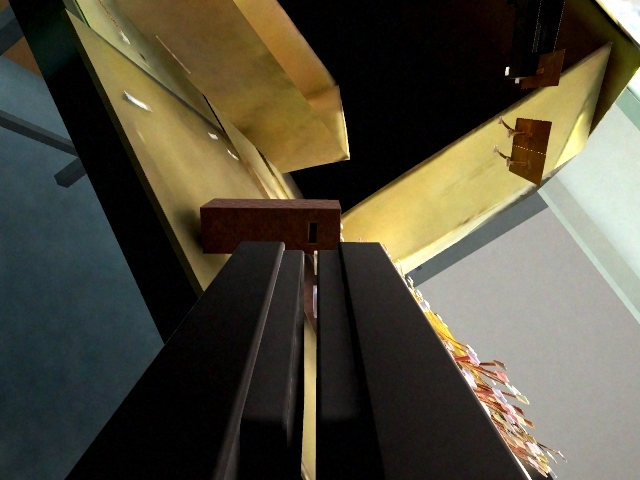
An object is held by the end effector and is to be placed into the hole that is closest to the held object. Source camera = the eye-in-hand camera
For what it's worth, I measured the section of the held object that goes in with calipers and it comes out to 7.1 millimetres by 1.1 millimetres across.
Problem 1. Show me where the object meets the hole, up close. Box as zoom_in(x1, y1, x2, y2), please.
zoom_in(250, 200, 350, 300)
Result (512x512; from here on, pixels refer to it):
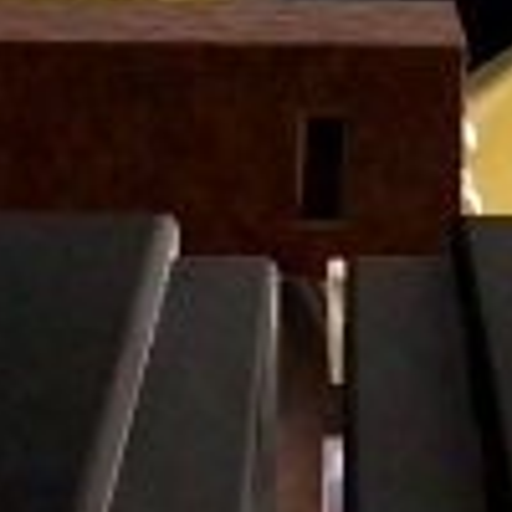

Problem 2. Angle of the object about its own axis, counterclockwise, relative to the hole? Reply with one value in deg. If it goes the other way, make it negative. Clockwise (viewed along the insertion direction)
1

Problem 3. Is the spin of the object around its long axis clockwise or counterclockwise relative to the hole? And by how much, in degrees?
counterclockwise, 1°

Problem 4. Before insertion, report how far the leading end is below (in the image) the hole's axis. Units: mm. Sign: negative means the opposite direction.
-1.7

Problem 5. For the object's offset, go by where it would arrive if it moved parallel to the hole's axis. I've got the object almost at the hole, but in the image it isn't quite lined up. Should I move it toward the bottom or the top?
bottom

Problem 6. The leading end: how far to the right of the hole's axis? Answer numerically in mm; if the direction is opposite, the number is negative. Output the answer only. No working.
2.0

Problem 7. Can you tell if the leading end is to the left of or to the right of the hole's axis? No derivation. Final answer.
right
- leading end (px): (336, 306)
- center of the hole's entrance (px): (320, 168)
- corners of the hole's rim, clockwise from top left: (299, 116), (341, 116), (340, 219), (298, 219)
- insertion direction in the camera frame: [0.00, -0.26, 0.97]
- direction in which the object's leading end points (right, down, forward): [-0.02, -0.25, 0.97]
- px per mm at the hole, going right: 10.6

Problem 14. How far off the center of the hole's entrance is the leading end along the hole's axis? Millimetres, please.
Hard to tell from nearly end-on: roughly 43 to 64 mm. A look from the side would help.
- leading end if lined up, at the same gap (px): (309, 329)
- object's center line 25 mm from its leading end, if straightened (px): (333, 433)
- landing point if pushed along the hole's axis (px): (341, 150)
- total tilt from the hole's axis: 1°
